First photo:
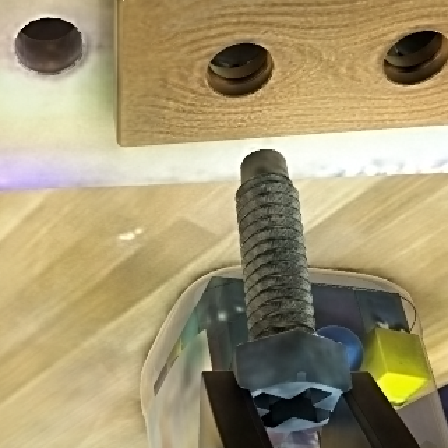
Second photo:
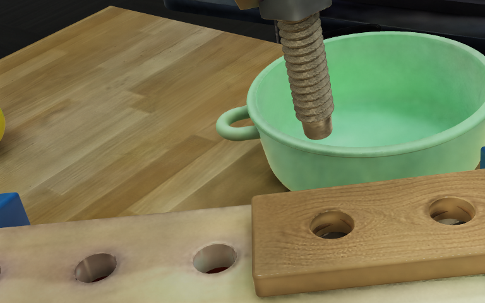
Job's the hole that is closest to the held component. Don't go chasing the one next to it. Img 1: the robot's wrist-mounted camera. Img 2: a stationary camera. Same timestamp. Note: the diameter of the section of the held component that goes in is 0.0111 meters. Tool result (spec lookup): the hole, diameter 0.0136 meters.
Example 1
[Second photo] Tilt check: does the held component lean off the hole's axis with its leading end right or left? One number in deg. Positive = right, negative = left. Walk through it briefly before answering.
Leading end at (318, 132)
30 mm back along its center line: (302, 43)
If it were straight, that would be at (308, 38)
The difference has a component of 6.8 px left
At about 3.74 px/mm, that's 6.8 / 3.74 = 1.8 mm
Its back end leans asin(1.8 / 30) = 3° that way, so its leading end points right
Answer: 3
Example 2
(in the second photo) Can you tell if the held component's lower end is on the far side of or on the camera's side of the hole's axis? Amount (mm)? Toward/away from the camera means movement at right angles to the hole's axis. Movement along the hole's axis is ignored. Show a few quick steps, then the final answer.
The second photo: leading end at (318, 132), hole at (332, 224)
The first photo: leading end at (262, 162), hole at (240, 71)
Let g be the gap along the axis, d the offset away from the second photo's camera, and s the offset to the right in the second photo
s ≈ -1.1 mm
In the second photo it looks 26.9 mm out along the axis: 0.77 g + 0.63 d = 26.9
In the first photo it looks 16.7 mm out along the axis: 0.68 g - 0.7 d + 0.22 s = 16.7
Solving: g = 30.5 mm, d = 5.4 mm
Answer: 5.4 mm to the far side
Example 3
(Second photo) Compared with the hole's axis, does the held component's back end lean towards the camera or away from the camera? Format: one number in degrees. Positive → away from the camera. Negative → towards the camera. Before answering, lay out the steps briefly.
Leading end at (318, 132)
30 mm back along its center line: (302, 43)
If it were straight, that would be at (308, 38)
The difference has a component of 3.5 px towards the camera
At about 1.55 px/mm, that's 3.5 / 1.55 = 2.3 mm
Its back end leans asin(2.3 / 30) = 4° that way, so its leading end points away from the camera
Answer: -4
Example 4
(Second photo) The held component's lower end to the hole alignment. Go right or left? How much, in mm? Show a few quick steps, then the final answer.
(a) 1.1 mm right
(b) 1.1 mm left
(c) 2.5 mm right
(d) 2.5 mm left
Leading end at (318, 132), hole at (332, 224)
Gap along the axis ≈ 30.5 mm
Pushed straight in, it lands at (327, 213)
Its miss has a component of 3.6 px left
Scale that way ≈ 3.22 px/mm
Offset = 3.6 / 3.22 = 1.1 mm
Answer: a
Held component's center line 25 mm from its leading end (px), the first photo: (275, 275)
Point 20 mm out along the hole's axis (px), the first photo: (255, 141)
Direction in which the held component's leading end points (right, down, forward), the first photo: [-0.01, -0.89, 0.45]
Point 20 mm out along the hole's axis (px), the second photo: (326, 171)
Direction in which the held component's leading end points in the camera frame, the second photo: [0.21, 0.78, 0.59]
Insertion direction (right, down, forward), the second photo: [0.15, 0.83, 0.54]
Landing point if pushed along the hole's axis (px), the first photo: (238, 50)
